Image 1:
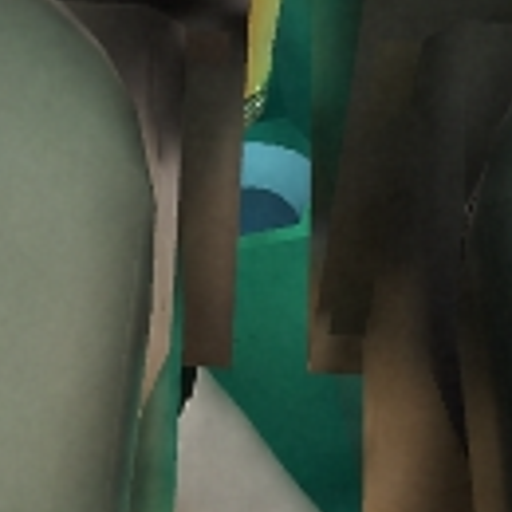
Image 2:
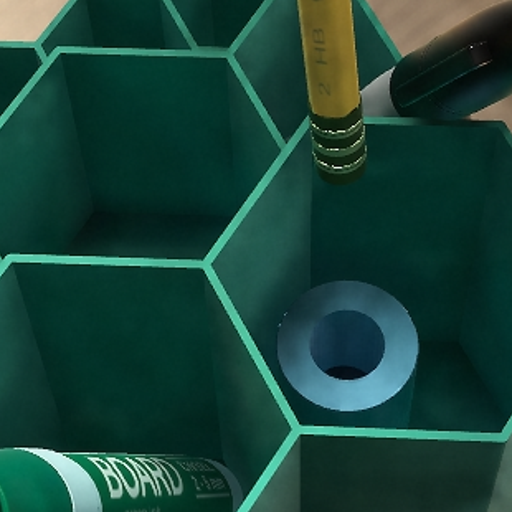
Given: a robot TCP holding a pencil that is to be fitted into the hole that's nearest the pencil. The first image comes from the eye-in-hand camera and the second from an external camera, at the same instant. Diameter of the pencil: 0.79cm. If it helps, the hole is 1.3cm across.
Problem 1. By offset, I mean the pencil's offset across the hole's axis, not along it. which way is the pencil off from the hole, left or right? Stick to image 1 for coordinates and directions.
right
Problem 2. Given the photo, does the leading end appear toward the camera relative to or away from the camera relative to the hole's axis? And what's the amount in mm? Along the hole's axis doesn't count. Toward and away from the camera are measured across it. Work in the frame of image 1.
6.7 mm toward
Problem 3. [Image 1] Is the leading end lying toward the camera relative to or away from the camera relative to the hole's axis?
Toward
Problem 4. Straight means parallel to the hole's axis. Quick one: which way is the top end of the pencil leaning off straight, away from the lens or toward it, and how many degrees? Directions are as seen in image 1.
Toward the lens, 14°
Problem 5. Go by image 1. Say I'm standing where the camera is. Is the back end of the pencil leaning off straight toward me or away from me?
Toward
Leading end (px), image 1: (224, 96)
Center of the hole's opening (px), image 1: (247, 239)
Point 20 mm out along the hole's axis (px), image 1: (228, 172)
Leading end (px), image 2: (341, 167)
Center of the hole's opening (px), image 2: (347, 344)
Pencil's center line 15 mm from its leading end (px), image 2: (334, 98)
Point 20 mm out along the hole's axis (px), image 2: (349, 297)
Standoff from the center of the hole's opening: 53.1 mm
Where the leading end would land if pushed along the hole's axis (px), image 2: (335, 309)
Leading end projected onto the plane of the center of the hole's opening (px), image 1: (276, 289)
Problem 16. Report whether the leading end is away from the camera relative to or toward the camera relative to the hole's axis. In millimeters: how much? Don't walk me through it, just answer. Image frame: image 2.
6.5 mm away
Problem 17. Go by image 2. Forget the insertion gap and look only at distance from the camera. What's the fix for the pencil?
Move it toward the camera.
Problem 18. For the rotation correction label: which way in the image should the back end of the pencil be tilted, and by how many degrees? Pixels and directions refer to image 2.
Right, 6°
